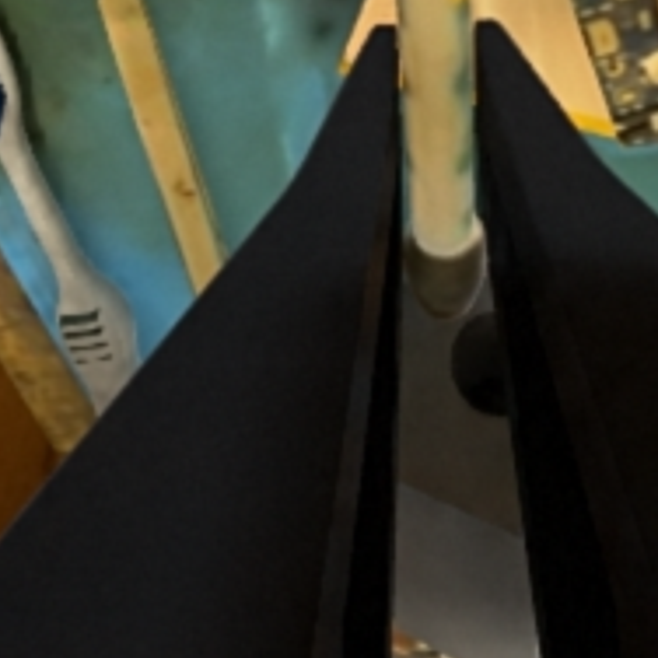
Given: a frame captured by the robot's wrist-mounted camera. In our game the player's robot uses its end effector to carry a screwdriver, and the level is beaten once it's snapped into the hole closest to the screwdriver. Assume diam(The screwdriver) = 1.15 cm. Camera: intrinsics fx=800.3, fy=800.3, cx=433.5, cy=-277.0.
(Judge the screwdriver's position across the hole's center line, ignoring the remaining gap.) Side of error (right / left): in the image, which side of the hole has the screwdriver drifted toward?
Left
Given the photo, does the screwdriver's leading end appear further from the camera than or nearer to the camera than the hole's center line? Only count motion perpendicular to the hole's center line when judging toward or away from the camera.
Nearer
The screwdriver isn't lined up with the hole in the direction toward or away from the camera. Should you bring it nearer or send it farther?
Farther
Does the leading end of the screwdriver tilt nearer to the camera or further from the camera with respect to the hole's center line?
Further
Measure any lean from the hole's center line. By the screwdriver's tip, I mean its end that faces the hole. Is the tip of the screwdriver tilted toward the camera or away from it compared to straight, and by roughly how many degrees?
Away from the camera, 4.0°
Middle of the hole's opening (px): [497, 361]
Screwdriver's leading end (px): [445, 286]
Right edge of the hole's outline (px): [544, 360]
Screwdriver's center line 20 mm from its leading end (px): [441, 193]
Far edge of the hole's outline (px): [494, 311]
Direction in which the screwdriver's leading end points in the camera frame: [0.03, 0.90, 0.43]
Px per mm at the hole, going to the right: 6.2
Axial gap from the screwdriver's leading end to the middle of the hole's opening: 2.80 cm
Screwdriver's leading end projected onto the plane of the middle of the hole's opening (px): [452, 408]
